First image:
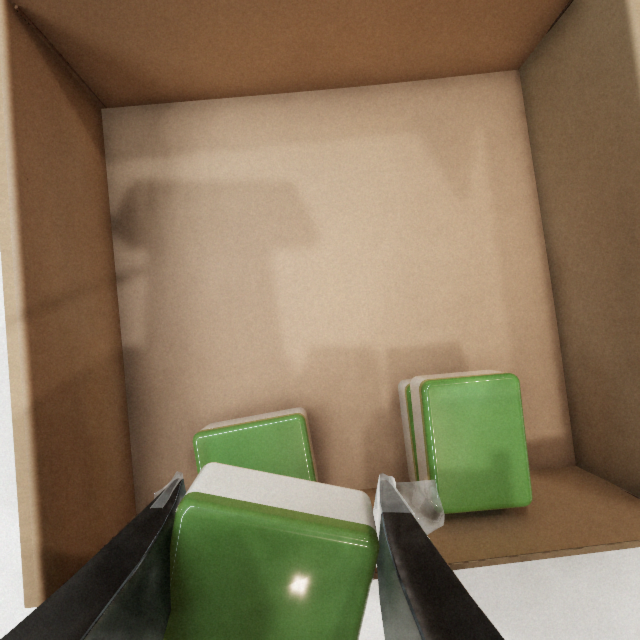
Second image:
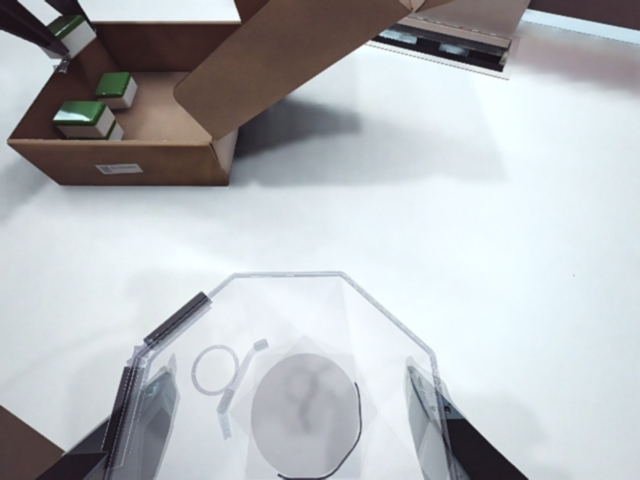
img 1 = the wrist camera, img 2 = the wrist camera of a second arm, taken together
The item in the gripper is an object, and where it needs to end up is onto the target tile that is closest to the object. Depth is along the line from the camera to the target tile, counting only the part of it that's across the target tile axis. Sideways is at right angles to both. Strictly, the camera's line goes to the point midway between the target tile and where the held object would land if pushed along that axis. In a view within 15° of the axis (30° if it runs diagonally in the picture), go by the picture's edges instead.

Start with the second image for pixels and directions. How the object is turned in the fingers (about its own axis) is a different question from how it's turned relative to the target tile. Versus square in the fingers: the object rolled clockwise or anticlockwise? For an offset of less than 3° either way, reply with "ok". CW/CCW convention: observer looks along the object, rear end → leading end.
clockwise

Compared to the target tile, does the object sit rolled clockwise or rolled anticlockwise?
clockwise

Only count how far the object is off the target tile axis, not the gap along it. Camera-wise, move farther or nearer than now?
Farther

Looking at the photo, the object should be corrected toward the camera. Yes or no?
No

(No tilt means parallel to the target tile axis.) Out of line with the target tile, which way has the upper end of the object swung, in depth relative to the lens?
Away from the lens

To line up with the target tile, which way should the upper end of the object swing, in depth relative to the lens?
Toward the lens
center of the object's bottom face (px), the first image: (277, 531)
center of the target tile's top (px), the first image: (254, 467)
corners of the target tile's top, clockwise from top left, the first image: (190, 434), (303, 414), (318, 500), (204, 521)
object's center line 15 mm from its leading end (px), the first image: (269, 571)
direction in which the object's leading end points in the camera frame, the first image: [0.01, -0.11, 0.99]
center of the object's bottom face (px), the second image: (75, 48)
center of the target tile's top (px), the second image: (111, 82)
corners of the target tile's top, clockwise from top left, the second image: (103, 72), (129, 71), (120, 93), (92, 94)
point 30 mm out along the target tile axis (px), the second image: (94, 58)
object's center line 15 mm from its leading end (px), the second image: (62, 33)
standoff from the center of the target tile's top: 47.9 mm
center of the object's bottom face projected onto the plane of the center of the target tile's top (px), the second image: (104, 89)
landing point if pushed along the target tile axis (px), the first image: (289, 474)
